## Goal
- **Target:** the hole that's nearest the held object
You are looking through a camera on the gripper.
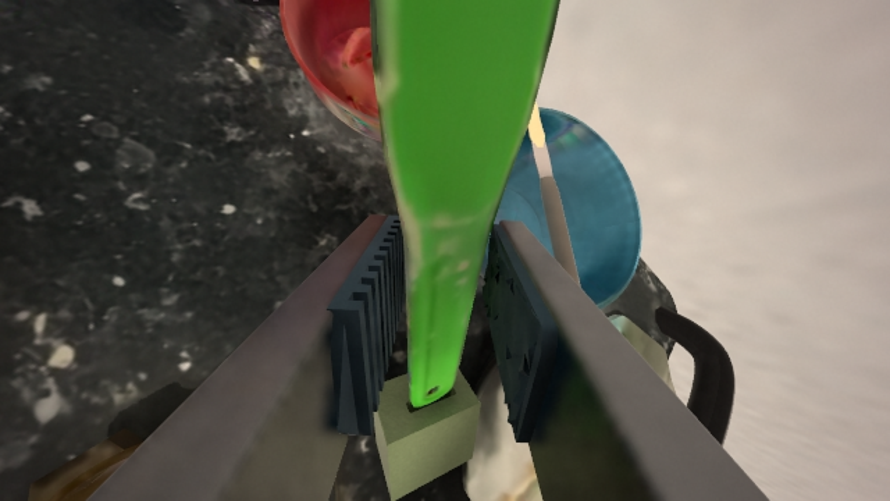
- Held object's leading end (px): (432,398)
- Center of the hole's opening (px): (431,398)
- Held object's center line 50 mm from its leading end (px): (439,331)
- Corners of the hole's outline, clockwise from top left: (405,402), (451,384), (457,393), (409,413)
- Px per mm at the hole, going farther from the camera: 2.1
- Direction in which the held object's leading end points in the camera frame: [-0.08, 0.76, 0.64]
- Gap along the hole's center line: 2.7 mm
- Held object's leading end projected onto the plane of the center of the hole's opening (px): (431,402)
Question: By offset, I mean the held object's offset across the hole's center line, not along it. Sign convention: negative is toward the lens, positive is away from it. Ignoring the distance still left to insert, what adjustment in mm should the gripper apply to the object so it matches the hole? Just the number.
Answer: 2.0
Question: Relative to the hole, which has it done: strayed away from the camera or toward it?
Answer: toward
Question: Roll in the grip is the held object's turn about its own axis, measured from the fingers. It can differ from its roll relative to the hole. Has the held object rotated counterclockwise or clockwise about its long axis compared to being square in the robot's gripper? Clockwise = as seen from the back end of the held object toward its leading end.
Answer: Counterclockwise
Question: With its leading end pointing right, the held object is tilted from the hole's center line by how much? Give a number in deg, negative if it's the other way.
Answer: -2
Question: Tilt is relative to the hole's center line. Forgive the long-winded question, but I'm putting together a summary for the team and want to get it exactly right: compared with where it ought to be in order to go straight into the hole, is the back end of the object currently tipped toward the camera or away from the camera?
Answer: Toward
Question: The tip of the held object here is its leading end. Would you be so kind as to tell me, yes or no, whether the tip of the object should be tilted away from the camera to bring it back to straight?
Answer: No
